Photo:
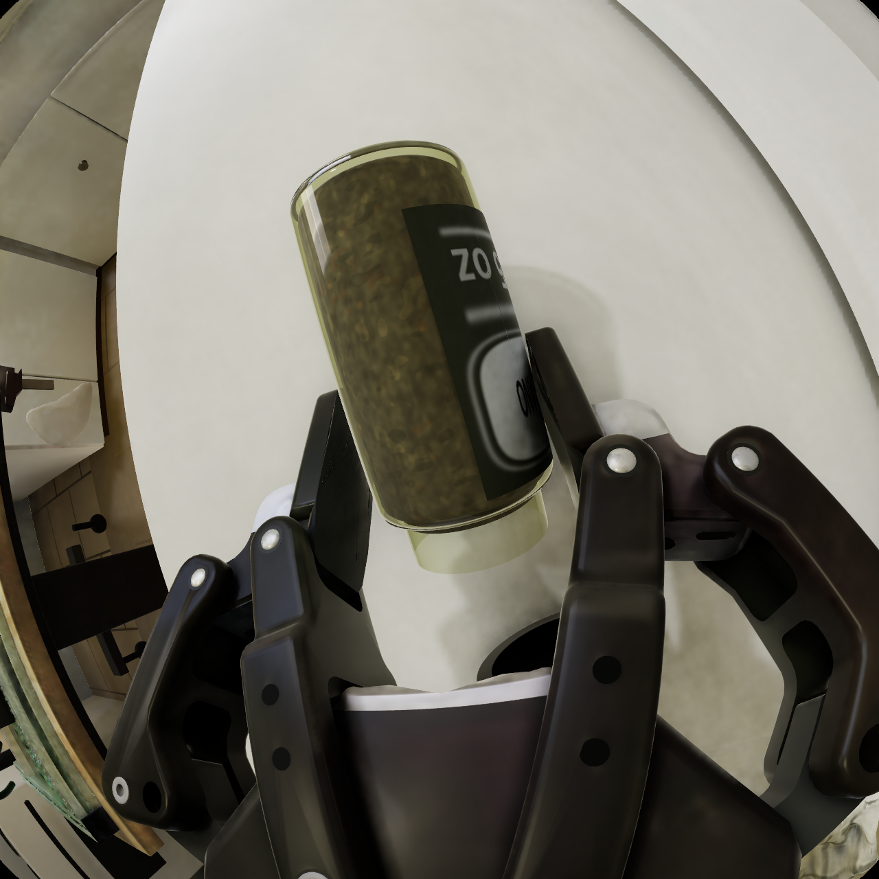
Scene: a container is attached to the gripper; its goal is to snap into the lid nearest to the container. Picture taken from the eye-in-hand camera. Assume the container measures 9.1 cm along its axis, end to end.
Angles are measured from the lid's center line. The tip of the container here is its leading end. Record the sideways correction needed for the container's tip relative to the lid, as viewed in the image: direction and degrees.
Right, 9°

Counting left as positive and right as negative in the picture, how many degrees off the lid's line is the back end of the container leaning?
-9°

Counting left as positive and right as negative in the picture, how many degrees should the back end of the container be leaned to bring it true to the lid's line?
9°

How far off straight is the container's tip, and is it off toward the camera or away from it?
15°, away from the camera

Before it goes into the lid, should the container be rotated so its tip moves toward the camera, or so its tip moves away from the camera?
It should be rotated so its tip moves toward the camera.

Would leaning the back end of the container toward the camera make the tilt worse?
Yes

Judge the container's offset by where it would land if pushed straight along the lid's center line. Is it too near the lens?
Yes

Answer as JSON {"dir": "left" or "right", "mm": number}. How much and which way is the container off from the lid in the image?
{"dir": "left", "mm": 4.2}

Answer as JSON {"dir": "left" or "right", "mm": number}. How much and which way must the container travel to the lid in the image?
{"dir": "right", "mm": 4.2}
